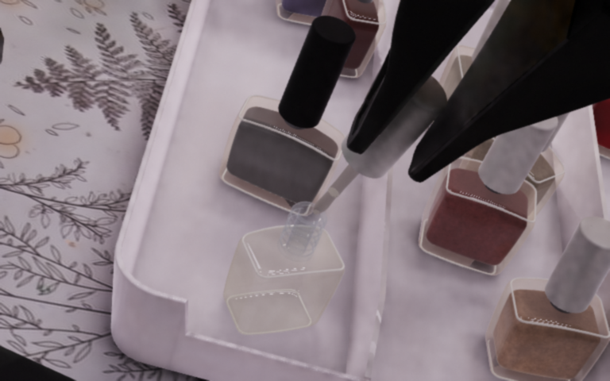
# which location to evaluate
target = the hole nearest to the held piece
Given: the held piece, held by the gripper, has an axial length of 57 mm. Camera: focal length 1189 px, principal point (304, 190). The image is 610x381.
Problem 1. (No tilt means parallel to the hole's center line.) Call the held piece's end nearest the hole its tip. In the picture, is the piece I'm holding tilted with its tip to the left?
Yes
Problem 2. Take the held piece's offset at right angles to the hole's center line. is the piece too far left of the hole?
no
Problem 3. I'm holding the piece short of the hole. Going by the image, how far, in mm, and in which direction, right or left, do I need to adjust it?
1.6 mm, left
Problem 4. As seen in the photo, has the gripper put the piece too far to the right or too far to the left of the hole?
It has put it too far to the right.
